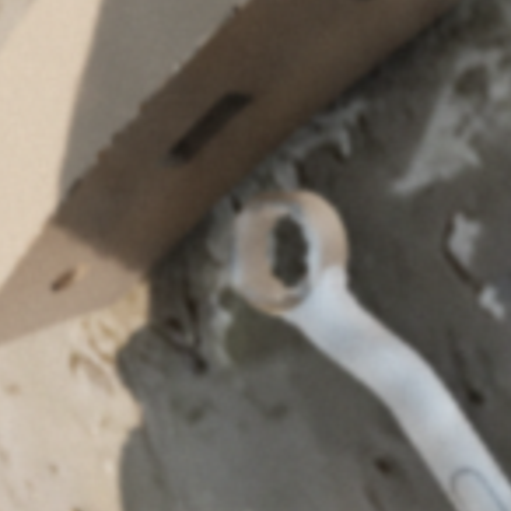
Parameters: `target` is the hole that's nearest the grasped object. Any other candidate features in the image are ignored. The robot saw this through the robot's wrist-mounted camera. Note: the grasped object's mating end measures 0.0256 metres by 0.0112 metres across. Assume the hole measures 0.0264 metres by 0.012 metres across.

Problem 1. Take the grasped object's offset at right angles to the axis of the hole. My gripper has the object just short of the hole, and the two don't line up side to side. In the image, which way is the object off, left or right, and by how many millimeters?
Right, 2 mm
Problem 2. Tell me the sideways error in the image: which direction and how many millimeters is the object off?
Right, 2 mm
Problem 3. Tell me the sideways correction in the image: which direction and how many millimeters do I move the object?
Left, 2 mm
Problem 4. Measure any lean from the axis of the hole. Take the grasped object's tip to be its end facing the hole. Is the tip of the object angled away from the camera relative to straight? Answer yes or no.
yes
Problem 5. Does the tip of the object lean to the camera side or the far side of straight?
It leans to the far side, by 7°.
